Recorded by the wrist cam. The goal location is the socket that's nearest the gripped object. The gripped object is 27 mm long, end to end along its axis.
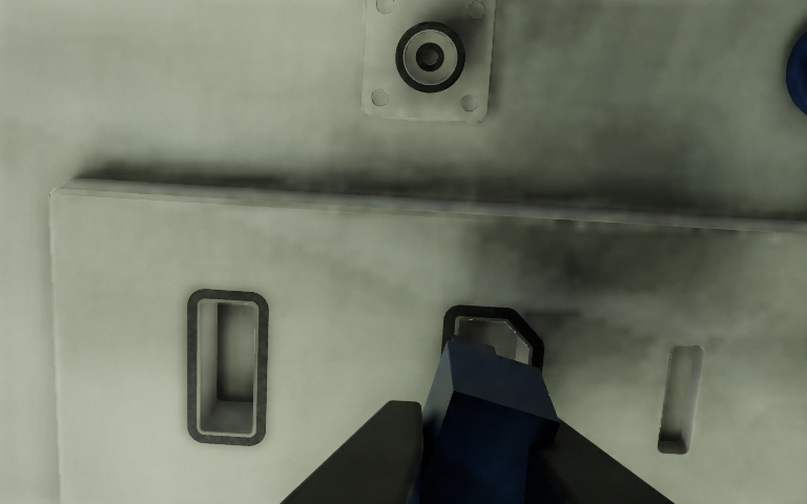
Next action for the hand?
Move the gripped object 4.1 mm to the right. Then slide it straight in.
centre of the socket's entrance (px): (488,384)
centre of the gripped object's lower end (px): (461,397)
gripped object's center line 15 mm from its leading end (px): (469,444)
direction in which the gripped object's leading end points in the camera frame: [0.00, -0.23, 0.97]
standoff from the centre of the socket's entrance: 2.4 mm
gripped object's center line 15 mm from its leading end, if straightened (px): (468,446)
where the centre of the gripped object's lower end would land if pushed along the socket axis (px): (460,390)
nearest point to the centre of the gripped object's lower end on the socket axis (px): (490,391)
